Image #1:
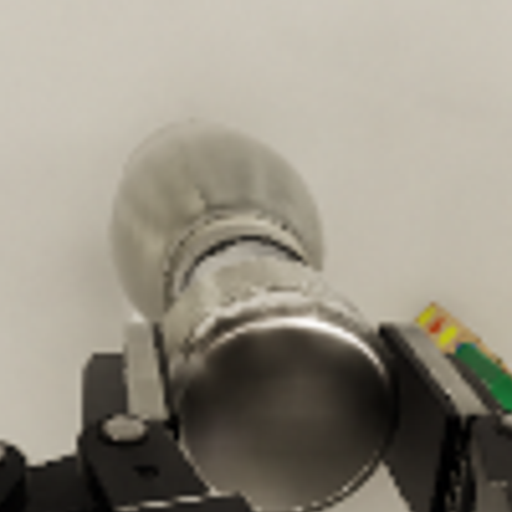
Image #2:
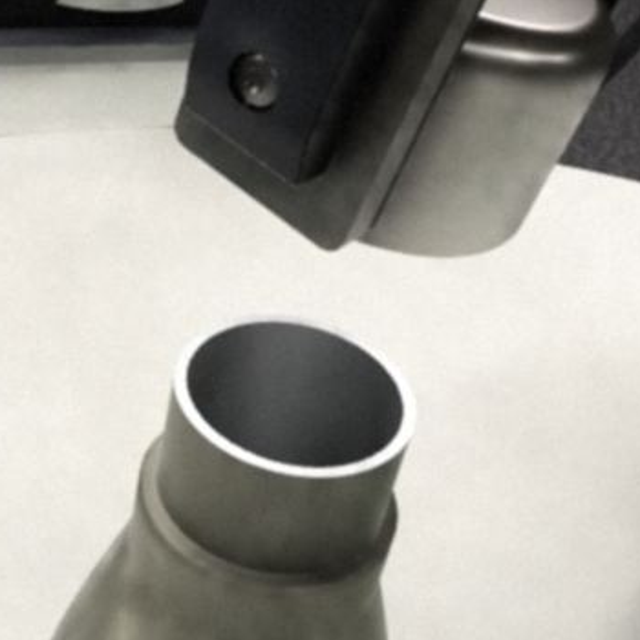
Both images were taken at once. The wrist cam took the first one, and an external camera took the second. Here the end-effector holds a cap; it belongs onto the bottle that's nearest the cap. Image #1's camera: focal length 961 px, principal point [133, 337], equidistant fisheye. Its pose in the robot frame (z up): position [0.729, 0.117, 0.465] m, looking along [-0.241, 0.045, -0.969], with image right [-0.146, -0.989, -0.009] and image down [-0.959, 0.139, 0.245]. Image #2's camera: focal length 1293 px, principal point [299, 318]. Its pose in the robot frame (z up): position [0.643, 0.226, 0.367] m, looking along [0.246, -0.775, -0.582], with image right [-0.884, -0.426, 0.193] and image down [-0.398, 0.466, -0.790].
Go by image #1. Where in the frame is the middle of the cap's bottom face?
[258, 359]
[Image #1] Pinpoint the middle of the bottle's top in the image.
[249, 308]
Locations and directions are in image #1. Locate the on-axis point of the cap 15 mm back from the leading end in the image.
[274, 395]
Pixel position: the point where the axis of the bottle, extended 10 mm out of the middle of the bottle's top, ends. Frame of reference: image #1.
[254, 318]
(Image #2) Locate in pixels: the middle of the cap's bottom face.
[358, 156]
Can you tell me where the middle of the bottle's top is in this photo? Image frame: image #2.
[296, 389]
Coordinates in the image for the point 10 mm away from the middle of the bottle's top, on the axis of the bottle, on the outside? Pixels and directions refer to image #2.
[311, 329]
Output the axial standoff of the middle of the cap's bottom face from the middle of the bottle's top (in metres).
0.0366
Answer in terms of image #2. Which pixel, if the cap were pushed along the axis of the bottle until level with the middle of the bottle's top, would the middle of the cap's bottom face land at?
[295, 402]
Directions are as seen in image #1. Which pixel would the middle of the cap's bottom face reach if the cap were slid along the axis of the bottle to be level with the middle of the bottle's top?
[239, 314]
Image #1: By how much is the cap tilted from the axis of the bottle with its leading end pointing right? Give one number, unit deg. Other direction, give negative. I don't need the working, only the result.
-4
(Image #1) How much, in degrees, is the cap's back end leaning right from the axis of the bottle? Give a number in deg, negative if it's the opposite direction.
4
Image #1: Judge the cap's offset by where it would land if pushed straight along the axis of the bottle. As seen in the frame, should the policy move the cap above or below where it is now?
Above
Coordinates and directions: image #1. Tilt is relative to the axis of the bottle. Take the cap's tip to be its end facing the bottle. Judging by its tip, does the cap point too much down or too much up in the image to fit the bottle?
up
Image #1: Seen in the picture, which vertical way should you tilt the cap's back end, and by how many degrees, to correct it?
Up, 8°
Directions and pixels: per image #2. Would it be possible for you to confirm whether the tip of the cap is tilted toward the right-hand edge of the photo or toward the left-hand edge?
It is tilted toward the left-hand edge.
